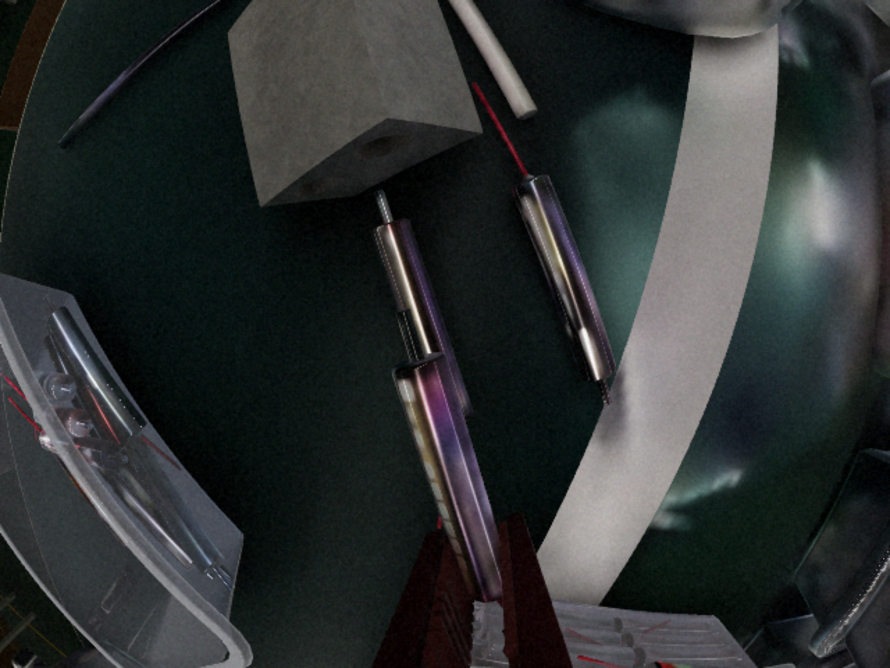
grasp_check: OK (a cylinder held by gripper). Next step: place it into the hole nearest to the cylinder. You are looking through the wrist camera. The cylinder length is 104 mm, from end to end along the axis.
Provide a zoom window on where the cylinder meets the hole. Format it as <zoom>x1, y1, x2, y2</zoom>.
<zoom>100, 0, 600, 500</zoom>
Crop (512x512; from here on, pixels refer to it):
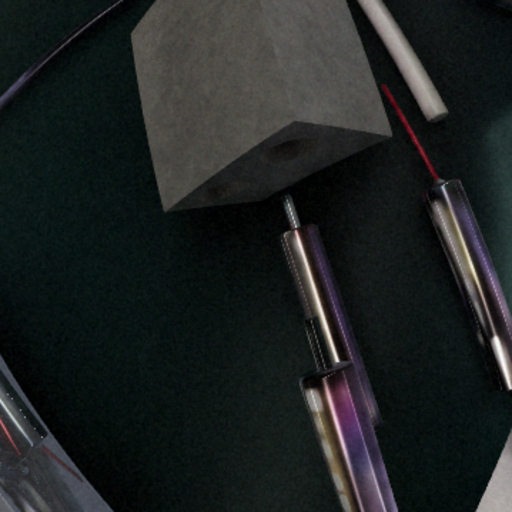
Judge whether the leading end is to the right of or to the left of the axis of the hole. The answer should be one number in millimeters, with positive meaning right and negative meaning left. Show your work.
Leading end at (310, 317), hole at (289, 150)
Gap along the axis ≈ 33.6 mm
Pushed straight in, it lands at (263, 152)
Its miss has a component of 25.9 px left
Scale that way ≈ 5.07 px/mm
Offset = 25.9 / 5.07 = 5.1 mm
Final answer: -5.1
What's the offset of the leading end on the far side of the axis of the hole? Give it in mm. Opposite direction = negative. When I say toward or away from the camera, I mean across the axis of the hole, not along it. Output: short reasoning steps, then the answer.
Leading end at (310, 317), hole at (289, 150)
Gap along the axis ≈ 33.6 mm
Pushed straight in, it lands at (263, 152)
Its miss has a component of 5.5 px to the near side
Scale that way ≈ 1.51 px/mm
Offset = 5.5 / 1.51 = 3.6 mm
Final answer: -3.6
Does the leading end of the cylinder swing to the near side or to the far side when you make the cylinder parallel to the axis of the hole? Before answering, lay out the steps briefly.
If it were straight, the cylinder would be seen about 95° from end-on
It's seen about 91° from end-on
Its rear end leans 95 - 91 = 4° to the near side, so its leading end points to the far side
Final answer: Near side
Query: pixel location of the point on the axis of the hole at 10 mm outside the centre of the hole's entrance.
(302, 196)
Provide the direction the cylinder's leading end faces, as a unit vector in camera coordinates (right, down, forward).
[-0.28, -0.95, -0.10]
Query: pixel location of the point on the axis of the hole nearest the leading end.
(334, 308)
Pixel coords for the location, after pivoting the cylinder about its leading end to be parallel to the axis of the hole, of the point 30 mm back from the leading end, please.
(352, 456)
